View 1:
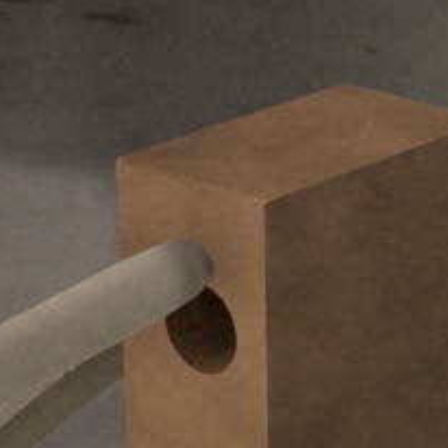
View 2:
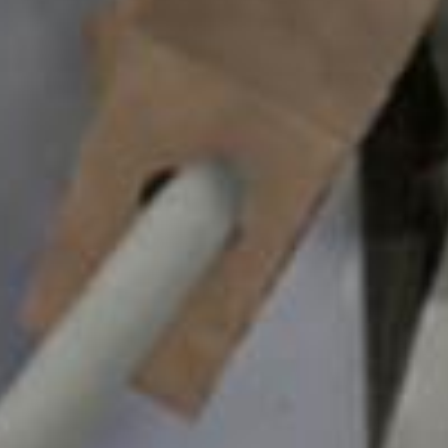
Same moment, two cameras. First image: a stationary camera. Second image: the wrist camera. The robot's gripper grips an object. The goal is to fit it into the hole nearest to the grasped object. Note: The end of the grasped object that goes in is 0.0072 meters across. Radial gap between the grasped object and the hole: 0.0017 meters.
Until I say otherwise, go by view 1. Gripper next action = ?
Tilt the object's tail end 6 deg up in the image and 7 deg closer to the camera, pivoting on its leading end. Shift the object 6.9 mm down in the image and 5.5 mm farther from the camera. Then slide it straight in.
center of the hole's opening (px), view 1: (200, 327)
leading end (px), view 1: (203, 256)
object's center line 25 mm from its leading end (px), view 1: (21, 354)
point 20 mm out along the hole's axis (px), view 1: (63, 384)
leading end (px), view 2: (229, 166)
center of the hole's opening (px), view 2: (190, 214)
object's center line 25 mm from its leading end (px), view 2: (81, 366)
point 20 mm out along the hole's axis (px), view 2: (94, 356)
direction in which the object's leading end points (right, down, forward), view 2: [0.54, -0.70, 0.46]
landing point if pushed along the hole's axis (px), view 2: (233, 161)
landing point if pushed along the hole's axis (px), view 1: (208, 254)
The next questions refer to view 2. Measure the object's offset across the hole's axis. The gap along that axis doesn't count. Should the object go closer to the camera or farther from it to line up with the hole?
Farther
